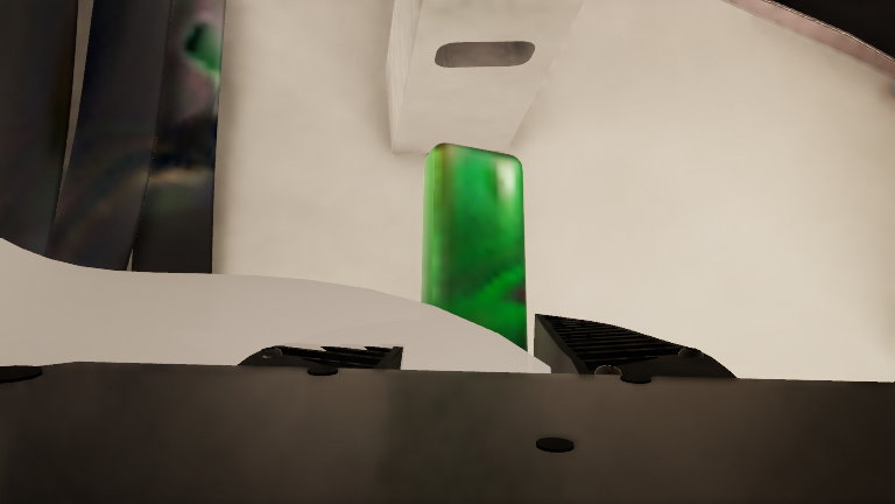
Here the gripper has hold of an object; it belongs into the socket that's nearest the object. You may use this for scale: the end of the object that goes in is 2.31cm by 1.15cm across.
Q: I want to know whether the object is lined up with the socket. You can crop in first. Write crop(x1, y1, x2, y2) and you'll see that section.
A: crop(270, 0, 690, 420)
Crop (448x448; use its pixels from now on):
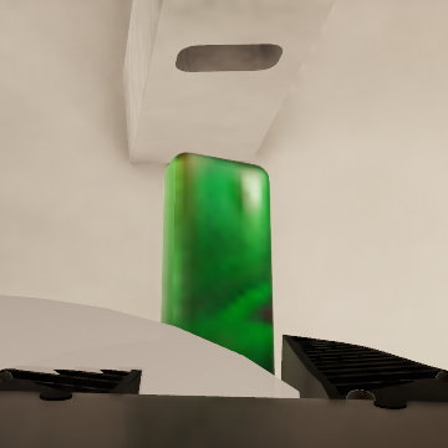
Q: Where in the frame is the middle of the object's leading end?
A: (217, 164)
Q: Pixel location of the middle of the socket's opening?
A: (228, 58)
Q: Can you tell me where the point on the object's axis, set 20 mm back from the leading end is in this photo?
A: (215, 246)
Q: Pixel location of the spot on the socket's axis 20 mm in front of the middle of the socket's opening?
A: (238, 140)
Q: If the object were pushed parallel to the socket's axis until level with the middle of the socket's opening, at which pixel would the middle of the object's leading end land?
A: (206, 67)
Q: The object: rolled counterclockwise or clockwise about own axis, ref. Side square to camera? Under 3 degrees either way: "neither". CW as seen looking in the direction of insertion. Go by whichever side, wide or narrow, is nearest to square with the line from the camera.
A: Clockwise
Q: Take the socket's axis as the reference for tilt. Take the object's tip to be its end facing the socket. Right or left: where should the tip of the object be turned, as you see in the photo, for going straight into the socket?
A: left
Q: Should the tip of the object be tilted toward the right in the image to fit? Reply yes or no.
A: no
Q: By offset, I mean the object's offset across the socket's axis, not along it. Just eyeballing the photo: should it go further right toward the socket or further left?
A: It should go further right.
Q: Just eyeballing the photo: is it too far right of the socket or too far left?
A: It's too far left.
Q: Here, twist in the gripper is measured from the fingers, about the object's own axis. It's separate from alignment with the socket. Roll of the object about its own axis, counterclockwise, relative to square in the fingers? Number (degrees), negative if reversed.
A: -20
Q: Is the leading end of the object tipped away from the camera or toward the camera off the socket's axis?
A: Away
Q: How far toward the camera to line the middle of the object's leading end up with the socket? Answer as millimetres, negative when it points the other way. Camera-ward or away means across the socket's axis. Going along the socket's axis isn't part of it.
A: 3
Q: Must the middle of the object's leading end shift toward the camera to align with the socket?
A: Yes
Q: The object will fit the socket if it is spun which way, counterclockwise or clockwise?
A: counterclockwise
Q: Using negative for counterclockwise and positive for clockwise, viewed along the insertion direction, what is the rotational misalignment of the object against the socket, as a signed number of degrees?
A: +11°
